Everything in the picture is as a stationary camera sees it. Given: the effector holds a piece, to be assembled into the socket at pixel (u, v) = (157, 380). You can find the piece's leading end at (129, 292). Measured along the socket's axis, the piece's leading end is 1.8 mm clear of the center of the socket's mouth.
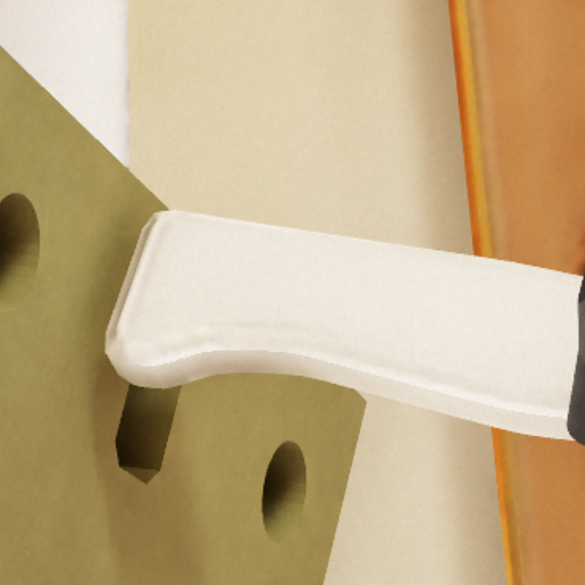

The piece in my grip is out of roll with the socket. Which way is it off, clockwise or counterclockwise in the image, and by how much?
Clockwise, by 10°.

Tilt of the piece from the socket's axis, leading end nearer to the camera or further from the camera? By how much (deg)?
7 deg nearer

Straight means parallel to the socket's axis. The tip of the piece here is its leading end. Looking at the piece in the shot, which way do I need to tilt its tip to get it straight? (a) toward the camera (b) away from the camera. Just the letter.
b

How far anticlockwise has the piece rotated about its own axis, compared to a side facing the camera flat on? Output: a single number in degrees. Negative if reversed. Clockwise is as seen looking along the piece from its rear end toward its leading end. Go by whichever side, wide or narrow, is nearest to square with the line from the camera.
-27

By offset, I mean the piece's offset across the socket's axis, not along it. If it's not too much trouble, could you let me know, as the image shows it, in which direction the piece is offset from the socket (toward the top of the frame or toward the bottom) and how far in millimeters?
Toward the top of the frame, 10 mm

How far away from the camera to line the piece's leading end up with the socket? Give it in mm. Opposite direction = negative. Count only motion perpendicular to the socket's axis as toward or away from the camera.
13

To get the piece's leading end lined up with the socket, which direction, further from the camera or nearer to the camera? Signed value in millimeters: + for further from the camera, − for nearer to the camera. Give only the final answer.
13

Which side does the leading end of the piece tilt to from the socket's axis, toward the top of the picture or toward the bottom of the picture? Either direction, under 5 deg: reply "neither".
neither

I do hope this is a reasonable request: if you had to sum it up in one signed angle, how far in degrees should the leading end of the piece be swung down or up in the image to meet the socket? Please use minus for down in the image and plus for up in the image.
-4°

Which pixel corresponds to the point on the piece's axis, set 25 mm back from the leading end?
(334, 328)

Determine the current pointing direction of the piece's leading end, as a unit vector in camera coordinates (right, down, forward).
[-0.95, -0.16, 0.29]

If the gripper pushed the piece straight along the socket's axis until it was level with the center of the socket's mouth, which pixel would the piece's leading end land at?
(116, 290)
